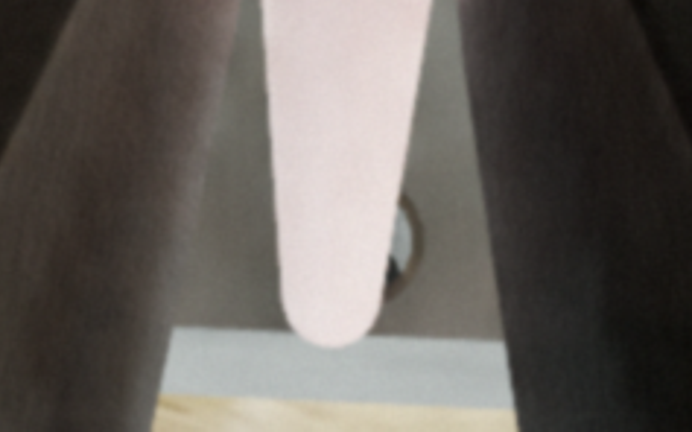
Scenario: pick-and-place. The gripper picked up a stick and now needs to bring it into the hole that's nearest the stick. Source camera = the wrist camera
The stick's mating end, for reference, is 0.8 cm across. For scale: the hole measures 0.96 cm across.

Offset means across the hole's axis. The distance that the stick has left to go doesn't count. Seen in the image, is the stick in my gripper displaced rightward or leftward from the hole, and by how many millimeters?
Leftward, 2.2 mm
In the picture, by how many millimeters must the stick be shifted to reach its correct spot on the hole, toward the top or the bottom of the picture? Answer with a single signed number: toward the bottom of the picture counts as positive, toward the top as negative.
-6.8 mm
